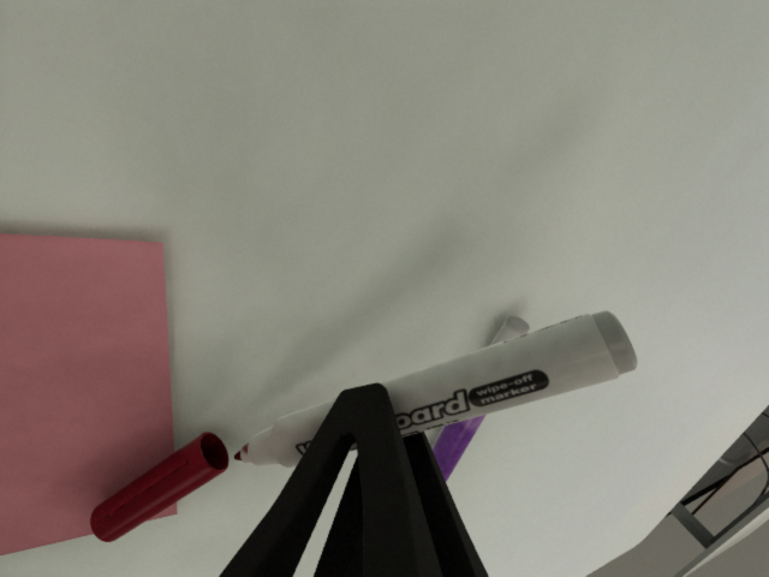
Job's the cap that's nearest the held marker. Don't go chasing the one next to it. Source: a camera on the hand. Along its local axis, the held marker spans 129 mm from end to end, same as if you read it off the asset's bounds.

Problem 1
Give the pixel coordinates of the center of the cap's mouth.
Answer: [214, 451]
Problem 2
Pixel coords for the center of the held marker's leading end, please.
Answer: [234, 457]
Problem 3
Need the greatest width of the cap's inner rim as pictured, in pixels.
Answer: 39 px
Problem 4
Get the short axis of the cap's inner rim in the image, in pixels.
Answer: 22 px
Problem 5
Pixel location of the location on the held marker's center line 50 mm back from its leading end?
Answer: [349, 422]
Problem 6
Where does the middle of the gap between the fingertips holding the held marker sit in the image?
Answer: [379, 399]
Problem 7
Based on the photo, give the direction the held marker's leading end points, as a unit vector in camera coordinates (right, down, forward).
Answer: [-0.86, 0.38, 0.36]
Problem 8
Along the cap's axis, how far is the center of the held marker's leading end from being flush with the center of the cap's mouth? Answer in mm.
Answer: 4 mm
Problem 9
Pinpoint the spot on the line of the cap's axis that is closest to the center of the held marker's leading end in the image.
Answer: [224, 445]
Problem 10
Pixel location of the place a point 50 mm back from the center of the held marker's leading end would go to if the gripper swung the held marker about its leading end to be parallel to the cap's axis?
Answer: [351, 380]
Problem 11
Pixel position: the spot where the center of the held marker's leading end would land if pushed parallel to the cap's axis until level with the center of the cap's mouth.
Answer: [224, 463]
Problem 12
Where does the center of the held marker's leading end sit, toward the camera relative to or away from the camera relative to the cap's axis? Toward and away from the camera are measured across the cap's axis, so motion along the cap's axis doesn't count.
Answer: Away
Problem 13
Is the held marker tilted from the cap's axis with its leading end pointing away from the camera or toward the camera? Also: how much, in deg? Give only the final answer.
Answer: Away, 22.0°
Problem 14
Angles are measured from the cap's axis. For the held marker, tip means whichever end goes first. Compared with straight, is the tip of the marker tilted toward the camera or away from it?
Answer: The tip is tilted 22.0° away from the camera.
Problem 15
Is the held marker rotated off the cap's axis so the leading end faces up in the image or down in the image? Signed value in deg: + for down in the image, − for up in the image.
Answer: -11.6
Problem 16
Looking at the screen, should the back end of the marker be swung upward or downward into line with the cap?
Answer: upward
